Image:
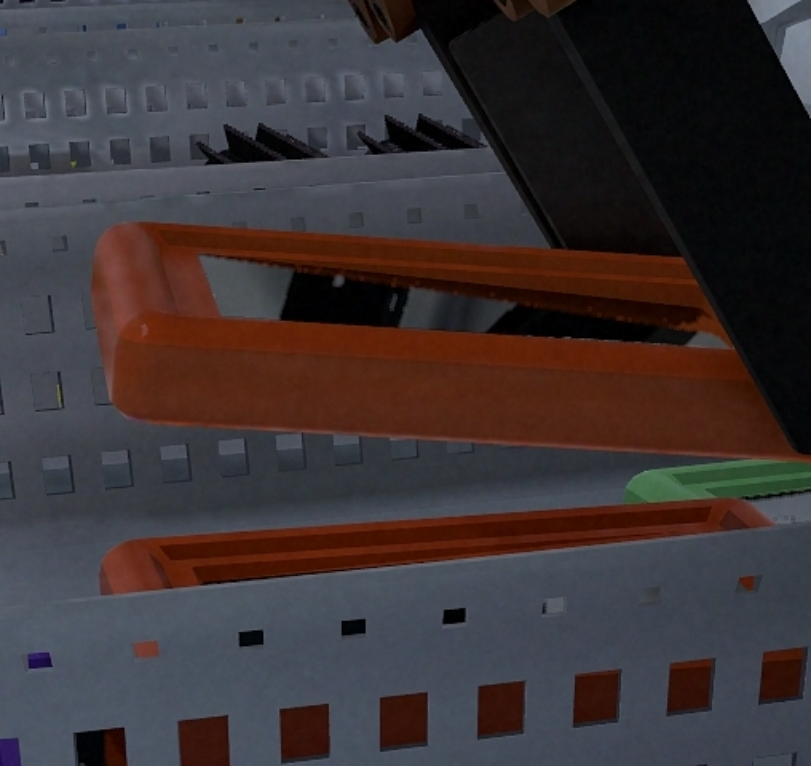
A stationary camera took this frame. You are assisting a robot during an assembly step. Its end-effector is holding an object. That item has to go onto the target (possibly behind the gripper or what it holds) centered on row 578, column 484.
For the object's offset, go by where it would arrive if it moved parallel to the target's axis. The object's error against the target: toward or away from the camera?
Toward
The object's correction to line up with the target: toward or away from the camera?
Away
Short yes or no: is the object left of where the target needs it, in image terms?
Yes
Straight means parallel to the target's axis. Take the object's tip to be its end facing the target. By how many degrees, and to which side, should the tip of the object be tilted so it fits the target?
6.3° to the right
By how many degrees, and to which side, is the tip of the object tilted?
6.3° to the left
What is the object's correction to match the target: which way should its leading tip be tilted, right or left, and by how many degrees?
Right, 6.3 degrees
